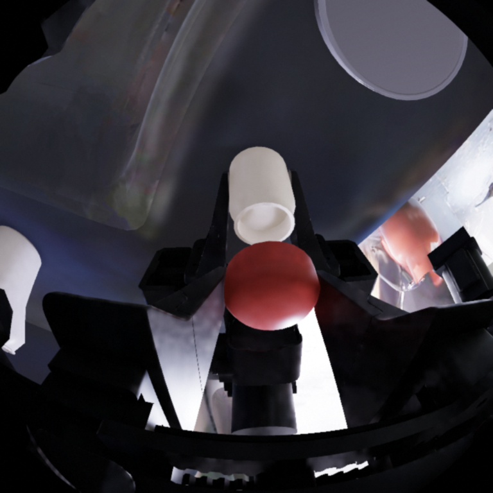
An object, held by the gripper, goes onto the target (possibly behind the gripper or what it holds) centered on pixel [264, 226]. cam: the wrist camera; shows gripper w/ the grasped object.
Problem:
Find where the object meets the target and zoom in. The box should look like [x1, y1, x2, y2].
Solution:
[190, 170, 350, 330]
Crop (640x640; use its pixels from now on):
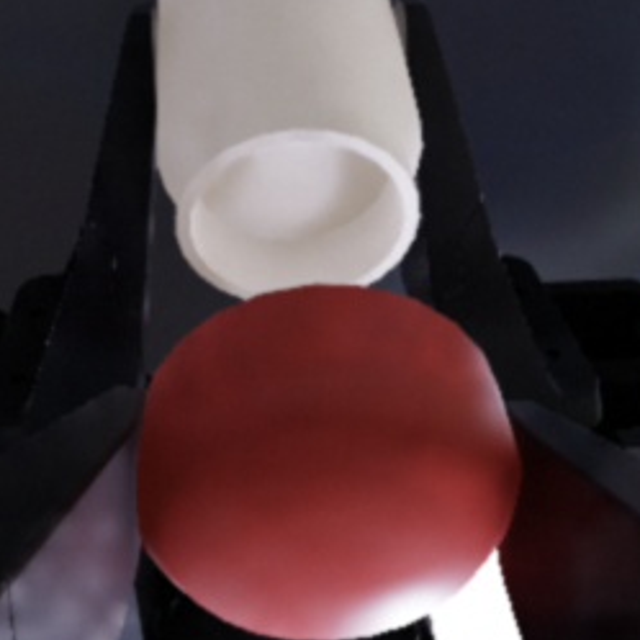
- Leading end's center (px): (321, 435)
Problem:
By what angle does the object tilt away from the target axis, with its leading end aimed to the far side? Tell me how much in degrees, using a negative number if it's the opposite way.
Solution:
15
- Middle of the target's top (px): (298, 225)
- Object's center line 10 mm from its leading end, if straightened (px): (329, 511)
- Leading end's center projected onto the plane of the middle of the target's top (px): (299, 226)
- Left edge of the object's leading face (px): (143, 451)
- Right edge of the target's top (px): (420, 212)
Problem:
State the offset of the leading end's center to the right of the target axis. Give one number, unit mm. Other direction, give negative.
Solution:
0.2
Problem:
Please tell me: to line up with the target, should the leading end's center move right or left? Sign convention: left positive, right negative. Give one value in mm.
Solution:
0.2
